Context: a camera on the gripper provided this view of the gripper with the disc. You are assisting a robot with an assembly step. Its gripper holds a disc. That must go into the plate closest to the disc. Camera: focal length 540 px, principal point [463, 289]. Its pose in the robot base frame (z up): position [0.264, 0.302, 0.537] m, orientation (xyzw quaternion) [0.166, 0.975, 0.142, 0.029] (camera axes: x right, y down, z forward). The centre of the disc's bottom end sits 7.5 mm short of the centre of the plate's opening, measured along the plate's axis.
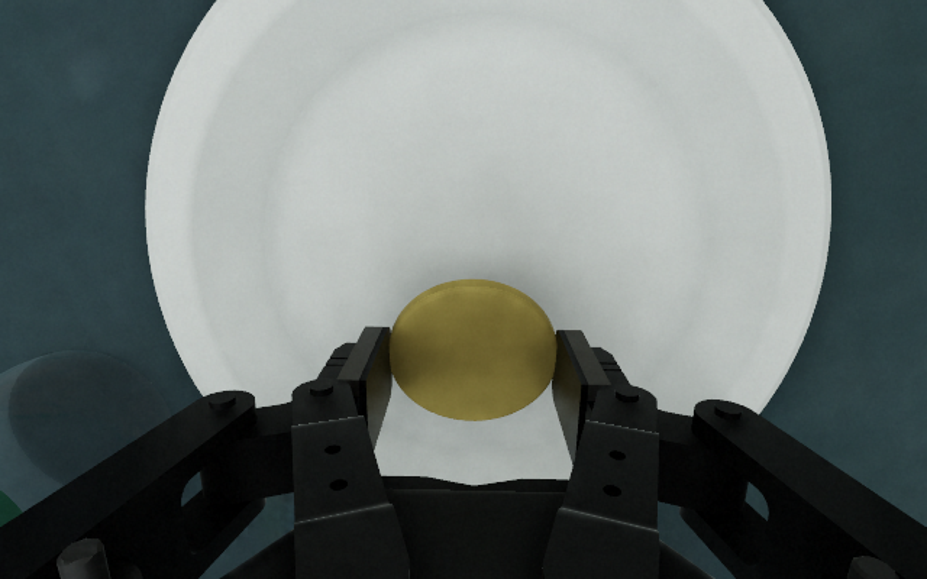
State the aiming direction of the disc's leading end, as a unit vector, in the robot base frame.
[-0.10, -0.24, -0.97]
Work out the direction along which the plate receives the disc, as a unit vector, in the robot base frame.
[0.00, 0.00, -1.00]
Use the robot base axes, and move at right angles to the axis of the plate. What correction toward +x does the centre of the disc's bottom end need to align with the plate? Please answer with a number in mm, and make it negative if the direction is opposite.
-11
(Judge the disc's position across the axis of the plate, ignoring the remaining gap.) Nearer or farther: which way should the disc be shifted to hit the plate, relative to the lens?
Nearer
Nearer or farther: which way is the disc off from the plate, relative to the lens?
Farther
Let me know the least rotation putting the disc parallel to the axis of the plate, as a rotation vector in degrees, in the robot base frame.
[14, -6, 0]
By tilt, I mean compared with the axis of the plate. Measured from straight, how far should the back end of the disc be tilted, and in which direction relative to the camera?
15°, toward the camera
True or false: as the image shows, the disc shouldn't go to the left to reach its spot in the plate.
True
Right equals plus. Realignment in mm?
6 mm
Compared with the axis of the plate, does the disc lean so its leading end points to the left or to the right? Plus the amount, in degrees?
Right, 2°
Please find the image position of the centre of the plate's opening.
[486, 268]
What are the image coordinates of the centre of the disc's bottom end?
[472, 348]
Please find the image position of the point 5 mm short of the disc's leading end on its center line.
[472, 359]
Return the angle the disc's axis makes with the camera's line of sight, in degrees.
38°
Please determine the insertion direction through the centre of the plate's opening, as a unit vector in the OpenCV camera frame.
[0.01, -0.29, 0.96]
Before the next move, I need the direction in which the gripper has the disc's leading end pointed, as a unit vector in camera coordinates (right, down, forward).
[0.02, -0.52, 0.85]
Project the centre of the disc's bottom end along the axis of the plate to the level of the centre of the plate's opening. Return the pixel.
[472, 338]
